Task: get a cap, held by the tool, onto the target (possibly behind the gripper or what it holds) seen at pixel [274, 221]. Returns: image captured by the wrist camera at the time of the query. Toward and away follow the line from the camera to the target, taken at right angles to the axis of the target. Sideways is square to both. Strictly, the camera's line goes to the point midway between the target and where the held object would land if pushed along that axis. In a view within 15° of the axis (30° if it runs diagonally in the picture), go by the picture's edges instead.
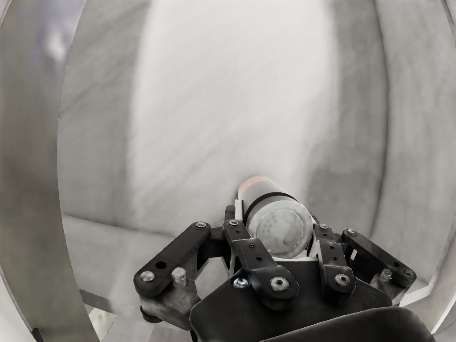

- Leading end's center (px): (277, 225)
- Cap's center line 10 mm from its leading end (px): (280, 231)
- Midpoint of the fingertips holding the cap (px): (267, 211)
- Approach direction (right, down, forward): [0.00, -0.13, 0.99]
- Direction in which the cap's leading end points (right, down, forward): [0.02, -0.12, 0.99]
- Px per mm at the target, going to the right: 1.5
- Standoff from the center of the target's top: 3 mm
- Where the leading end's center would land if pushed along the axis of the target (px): (276, 224)
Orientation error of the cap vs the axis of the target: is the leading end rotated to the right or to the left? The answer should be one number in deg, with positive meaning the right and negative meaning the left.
0
